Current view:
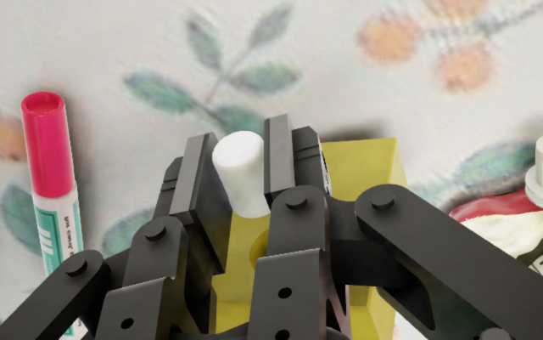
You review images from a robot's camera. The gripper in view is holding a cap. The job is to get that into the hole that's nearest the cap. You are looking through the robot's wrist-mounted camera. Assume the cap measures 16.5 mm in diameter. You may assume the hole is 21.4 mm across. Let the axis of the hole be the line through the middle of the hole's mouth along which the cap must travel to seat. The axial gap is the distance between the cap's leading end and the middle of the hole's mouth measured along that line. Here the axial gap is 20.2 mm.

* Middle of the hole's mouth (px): [282, 248]
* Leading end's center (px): [258, 196]
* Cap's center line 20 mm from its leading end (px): [236, 146]
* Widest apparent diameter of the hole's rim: 70 px
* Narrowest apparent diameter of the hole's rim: 51 px
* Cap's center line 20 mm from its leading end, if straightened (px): [234, 144]
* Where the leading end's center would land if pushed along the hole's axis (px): [279, 240]
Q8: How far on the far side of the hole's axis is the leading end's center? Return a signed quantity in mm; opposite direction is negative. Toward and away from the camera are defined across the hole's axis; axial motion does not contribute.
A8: 3.6
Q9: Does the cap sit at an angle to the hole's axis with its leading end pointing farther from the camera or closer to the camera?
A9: Farther
